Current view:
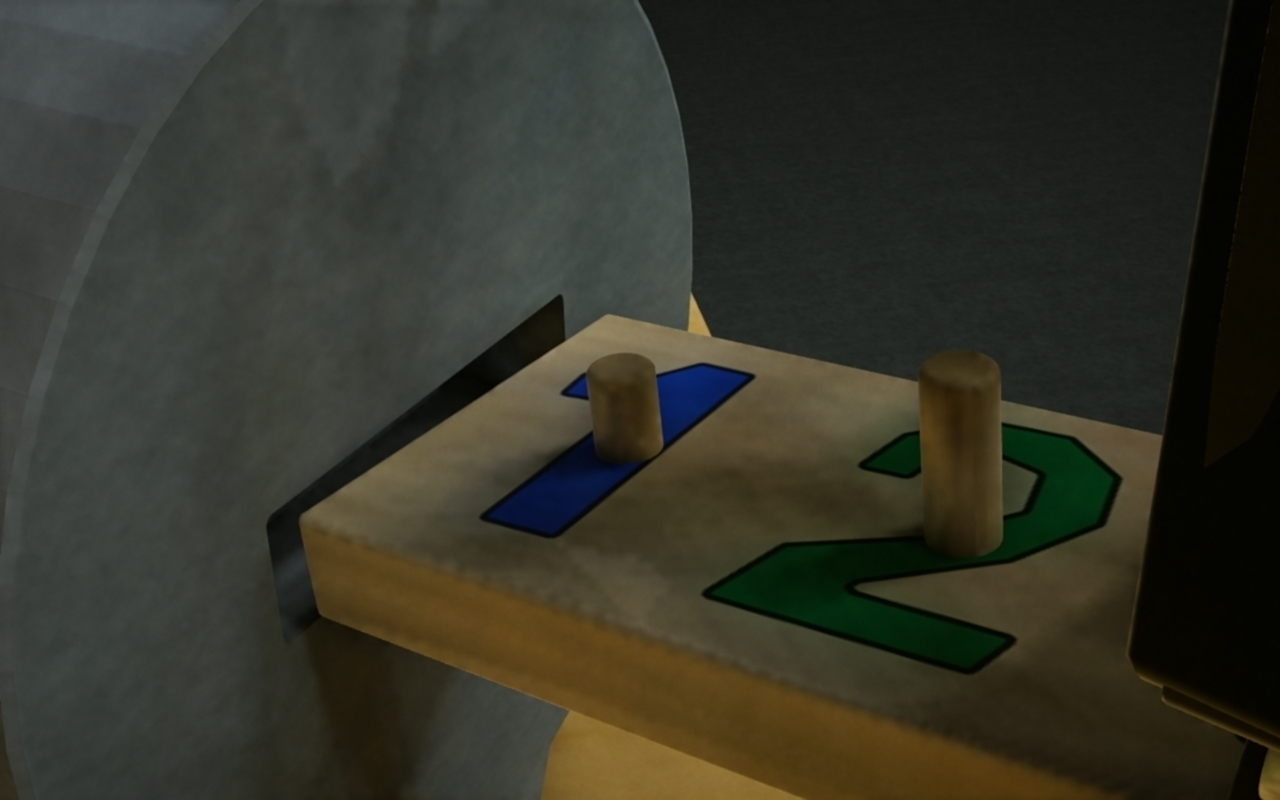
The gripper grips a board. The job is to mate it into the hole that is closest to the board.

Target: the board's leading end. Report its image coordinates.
(472, 452)

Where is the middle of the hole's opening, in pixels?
(435, 454)

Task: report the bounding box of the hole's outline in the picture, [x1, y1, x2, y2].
[264, 291, 568, 648]

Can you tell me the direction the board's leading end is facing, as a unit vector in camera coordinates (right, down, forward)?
[-0.81, -0.20, 0.56]

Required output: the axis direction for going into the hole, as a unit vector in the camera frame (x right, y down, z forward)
[-0.87, -0.24, 0.44]

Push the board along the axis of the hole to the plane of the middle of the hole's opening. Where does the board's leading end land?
(432, 440)

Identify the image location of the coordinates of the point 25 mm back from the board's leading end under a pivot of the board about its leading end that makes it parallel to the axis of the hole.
(663, 510)

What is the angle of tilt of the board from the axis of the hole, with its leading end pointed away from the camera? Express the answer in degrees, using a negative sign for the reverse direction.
8

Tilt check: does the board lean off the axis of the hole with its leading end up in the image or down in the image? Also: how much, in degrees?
1 degree down

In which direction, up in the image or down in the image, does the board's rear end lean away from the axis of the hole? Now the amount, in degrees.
1 degree up

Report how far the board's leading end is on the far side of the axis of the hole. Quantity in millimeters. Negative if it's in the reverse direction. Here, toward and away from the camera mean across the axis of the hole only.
-1.5
